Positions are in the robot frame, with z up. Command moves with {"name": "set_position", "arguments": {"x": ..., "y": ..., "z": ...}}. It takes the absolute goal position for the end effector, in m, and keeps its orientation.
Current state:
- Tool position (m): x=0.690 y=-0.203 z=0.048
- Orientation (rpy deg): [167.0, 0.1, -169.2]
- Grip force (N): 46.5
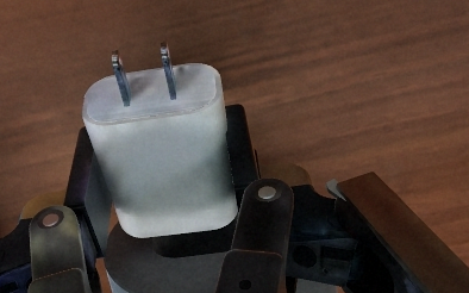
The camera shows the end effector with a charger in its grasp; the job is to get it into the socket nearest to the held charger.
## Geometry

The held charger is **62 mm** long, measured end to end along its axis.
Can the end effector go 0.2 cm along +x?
{"name": "set_position", "arguments": {"x": 0.692, "y": -0.203, "z": 0.048}}
